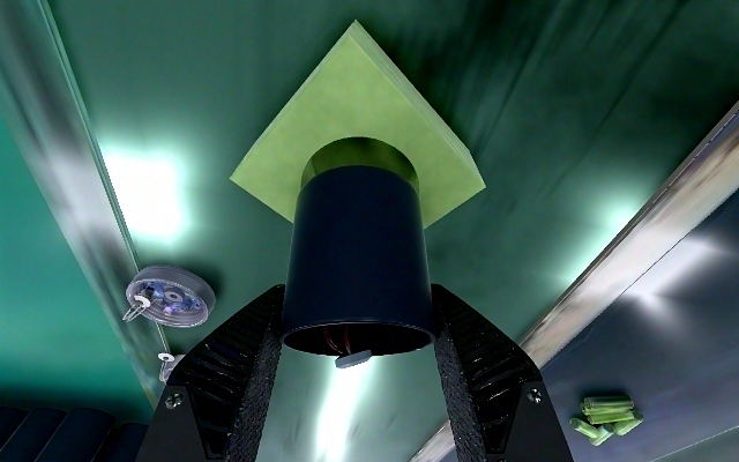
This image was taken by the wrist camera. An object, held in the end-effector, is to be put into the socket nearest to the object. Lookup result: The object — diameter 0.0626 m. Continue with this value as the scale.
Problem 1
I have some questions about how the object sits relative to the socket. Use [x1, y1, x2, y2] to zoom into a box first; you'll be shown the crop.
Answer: [120, 40, 540, 460]
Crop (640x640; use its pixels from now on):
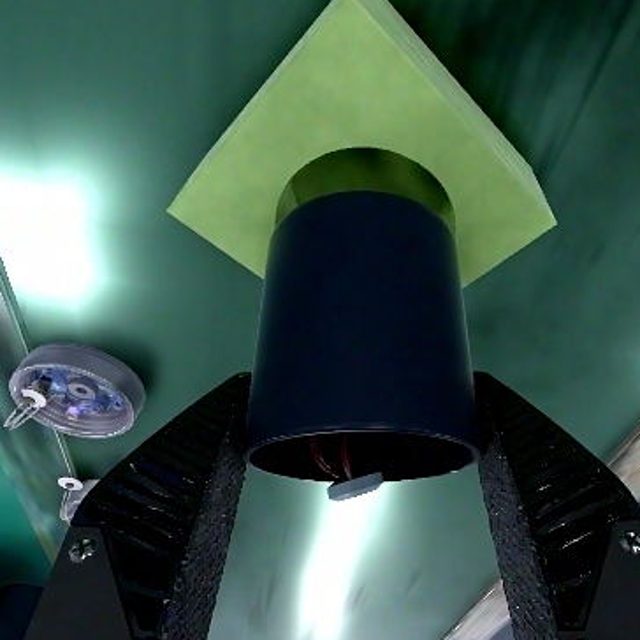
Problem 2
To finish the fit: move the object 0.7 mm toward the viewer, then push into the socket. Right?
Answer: No. Swing the object's rear end 4 degrees to the left and 19 degrees toward the viewer, pivoting on its leading end. Then make that move, and slide it straight in.
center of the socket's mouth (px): [365, 233]
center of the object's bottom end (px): [363, 251]
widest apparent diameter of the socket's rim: 181 px
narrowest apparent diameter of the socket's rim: 154 px
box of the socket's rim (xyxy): [275, 147, 456, 301]
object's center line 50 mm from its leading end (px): [362, 393]
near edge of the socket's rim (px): [373, 147]
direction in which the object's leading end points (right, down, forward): [-0.02, -0.86, 0.52]
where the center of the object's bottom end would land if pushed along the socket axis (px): [364, 234]
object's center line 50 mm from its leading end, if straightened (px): [352, 361]
